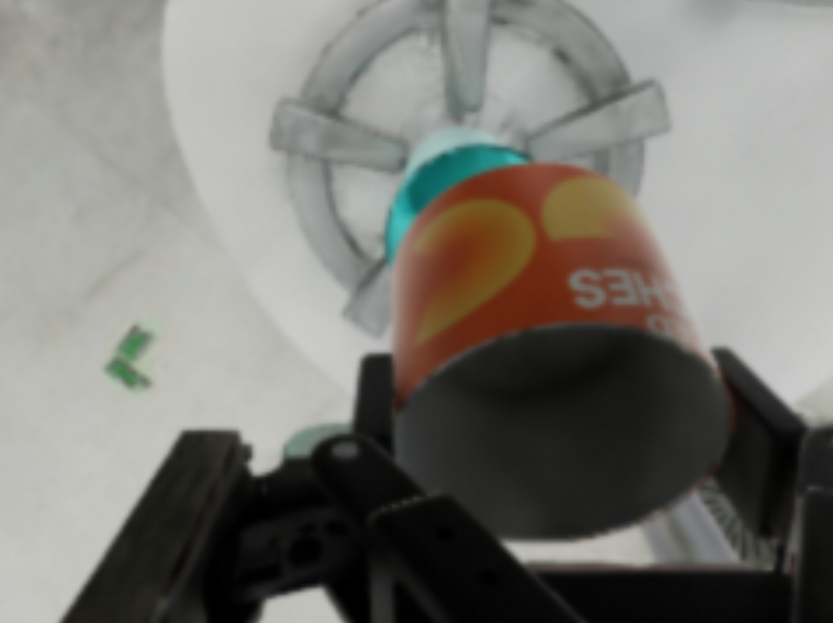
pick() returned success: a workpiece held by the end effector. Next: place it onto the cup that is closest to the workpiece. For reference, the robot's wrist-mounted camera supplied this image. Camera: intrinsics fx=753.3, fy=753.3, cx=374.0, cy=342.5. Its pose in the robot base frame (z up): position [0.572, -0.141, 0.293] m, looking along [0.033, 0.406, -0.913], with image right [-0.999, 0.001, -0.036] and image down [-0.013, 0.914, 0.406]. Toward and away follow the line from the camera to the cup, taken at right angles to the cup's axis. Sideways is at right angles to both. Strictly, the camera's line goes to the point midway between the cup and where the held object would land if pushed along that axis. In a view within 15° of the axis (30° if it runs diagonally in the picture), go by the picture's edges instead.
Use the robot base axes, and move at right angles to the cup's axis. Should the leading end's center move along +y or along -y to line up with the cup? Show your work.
Move right ≈ -7.0 mm, along [-0.92, -0.40, 0.00]
Move farther from the camera ≈ -9.7 mm, along [-0.40, 0.92, 0.00]
y: -7.0 × -0.4 + -9.7 × 0.92 = -6.1 mm
So: -y
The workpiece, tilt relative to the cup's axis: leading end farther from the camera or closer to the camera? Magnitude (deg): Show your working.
Leading end at [522, 277]
50 mm back along its center line: [553, 430]
If it were straight, that would be at [560, 364]
The difference has a component of 65.5 px farther from the camera
At about 4.53 px/mm, that's 65.5 / 4.53 = 14.5 mm
Its tail end leans asin(14.5 / 50) = 17° that way, so its leading end points closer to the camera
So: 17° closer
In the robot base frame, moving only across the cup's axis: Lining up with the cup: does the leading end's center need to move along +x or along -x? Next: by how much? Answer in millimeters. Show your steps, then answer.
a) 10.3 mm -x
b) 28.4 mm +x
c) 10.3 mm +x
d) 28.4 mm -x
Move right ≈ -7.0 mm, along [-0.92, -0.40, 0.00]
Move farther from the camera ≈ -9.7 mm, along [-0.40, 0.92, 0.00]
x: -7.0 × -0.92 + -9.7 × -0.4 = 10.3 mm
So: c
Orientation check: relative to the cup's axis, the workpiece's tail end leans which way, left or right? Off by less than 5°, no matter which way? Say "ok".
left
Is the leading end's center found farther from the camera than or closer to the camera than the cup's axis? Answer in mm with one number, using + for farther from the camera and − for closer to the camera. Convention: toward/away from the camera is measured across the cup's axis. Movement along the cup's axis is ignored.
+9.7
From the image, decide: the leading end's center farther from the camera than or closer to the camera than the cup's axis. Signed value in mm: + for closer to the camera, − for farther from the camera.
-9.7
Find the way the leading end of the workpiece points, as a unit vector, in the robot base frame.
[0.01, -0.31, -0.95]
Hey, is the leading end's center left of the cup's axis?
no
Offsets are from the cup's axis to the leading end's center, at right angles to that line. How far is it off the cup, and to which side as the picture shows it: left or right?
7.0 mm to the right
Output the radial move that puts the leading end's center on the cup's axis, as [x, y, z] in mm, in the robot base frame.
[10.3, -6.1, 0.0]
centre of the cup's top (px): [477, 239]
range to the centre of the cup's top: 20.0 cm
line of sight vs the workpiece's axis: 38°
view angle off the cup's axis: 17°
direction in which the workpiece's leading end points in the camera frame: [0.02, -0.67, 0.74]
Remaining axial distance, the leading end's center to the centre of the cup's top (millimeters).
Hard to tell at this size: about 2 to 23 mm. A closer look would settle it.
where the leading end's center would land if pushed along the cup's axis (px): [515, 262]
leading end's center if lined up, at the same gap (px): [482, 253]
